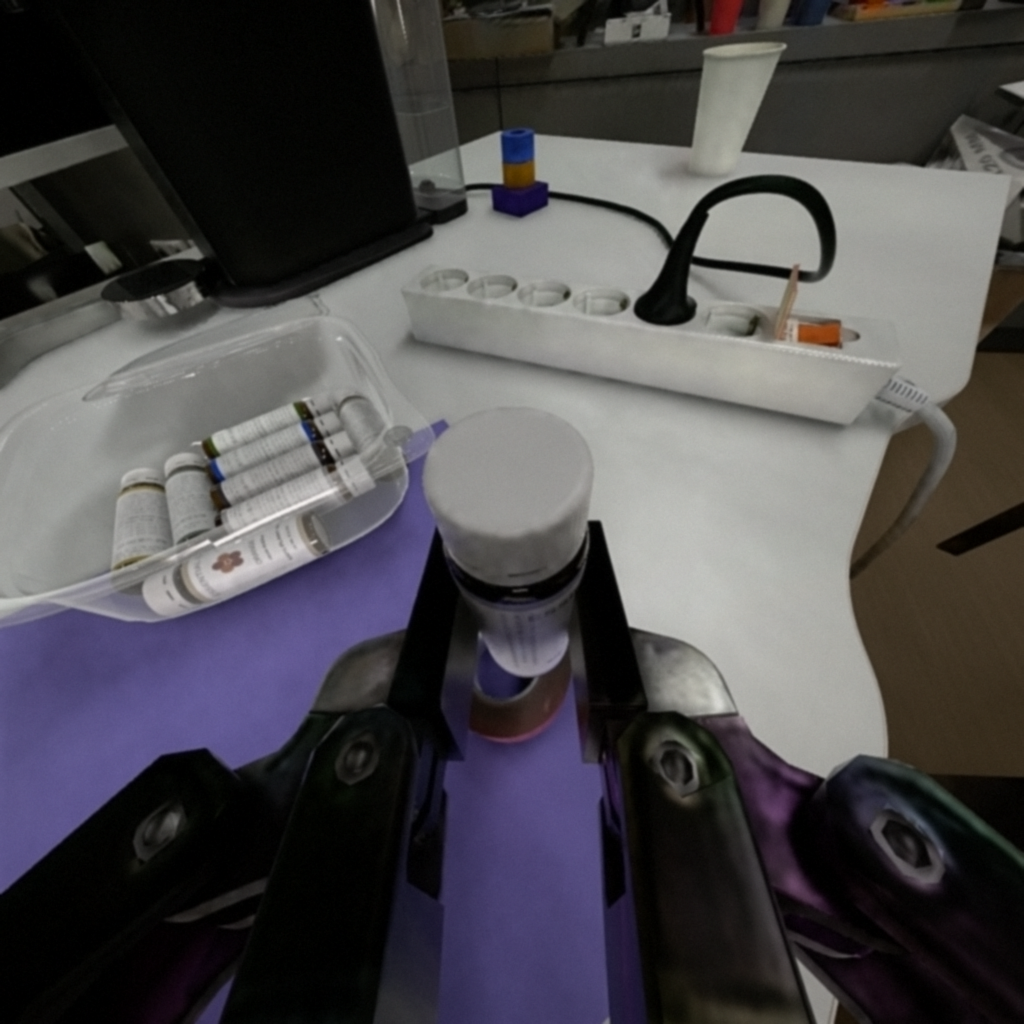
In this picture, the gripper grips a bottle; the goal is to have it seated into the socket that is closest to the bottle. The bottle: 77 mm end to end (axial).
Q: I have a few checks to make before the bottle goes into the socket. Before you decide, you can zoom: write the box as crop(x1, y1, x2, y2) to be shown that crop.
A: crop(370, 470, 740, 840)
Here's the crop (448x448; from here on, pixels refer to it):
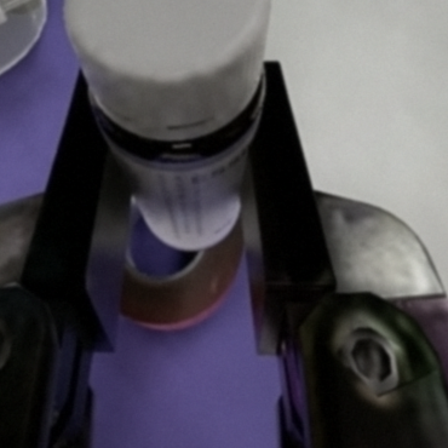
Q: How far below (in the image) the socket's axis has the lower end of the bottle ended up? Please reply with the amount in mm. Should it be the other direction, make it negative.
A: +1
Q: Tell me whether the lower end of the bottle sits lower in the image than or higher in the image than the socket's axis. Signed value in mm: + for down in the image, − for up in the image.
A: +1
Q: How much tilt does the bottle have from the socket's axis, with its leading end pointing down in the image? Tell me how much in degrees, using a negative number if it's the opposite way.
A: 0
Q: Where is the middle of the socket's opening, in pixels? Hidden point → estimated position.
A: [161, 228]
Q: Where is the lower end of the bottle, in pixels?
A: [190, 201]
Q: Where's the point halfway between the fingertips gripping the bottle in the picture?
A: [183, 102]
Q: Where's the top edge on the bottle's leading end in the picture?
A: [189, 156]
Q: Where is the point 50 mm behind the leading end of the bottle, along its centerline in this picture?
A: [179, 109]
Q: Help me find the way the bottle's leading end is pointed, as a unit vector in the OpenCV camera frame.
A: [0.07, 0.56, 0.82]
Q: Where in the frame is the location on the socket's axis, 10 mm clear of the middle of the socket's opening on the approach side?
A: [158, 220]
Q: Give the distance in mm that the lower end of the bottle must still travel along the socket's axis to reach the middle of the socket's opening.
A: Hard to tell from nearly end-on: roughly 28 to 43 mm. A look from the side would settle it.
